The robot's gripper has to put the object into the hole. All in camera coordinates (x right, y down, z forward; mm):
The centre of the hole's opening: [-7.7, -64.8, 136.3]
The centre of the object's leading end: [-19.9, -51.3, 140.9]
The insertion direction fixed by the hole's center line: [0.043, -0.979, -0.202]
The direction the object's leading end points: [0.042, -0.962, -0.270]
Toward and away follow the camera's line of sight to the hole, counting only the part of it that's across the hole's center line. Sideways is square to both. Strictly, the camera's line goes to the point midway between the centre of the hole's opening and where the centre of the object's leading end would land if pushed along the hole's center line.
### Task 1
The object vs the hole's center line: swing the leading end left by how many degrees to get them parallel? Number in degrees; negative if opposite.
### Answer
-0.4
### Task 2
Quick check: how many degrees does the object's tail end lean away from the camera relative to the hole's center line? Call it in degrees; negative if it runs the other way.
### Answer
4.0
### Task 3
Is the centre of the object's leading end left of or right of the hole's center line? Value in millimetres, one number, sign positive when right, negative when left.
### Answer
-11
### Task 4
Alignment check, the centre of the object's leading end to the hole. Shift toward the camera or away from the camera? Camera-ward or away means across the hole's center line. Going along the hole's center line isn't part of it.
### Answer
Toward
